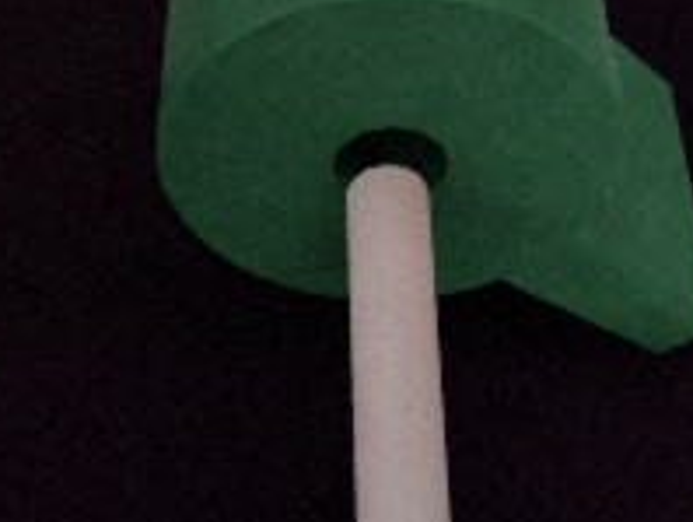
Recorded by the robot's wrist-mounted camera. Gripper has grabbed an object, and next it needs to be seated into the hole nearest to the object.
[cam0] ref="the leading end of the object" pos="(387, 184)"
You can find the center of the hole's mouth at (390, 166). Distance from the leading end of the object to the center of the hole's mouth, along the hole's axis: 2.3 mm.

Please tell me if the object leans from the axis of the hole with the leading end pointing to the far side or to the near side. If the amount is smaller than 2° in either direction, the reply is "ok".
Near side
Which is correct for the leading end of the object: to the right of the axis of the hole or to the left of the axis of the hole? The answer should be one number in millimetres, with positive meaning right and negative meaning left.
-0.5
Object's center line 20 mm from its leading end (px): (395, 352)
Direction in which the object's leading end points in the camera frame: [-0.02, -0.84, 0.54]
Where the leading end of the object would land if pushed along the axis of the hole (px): (386, 167)
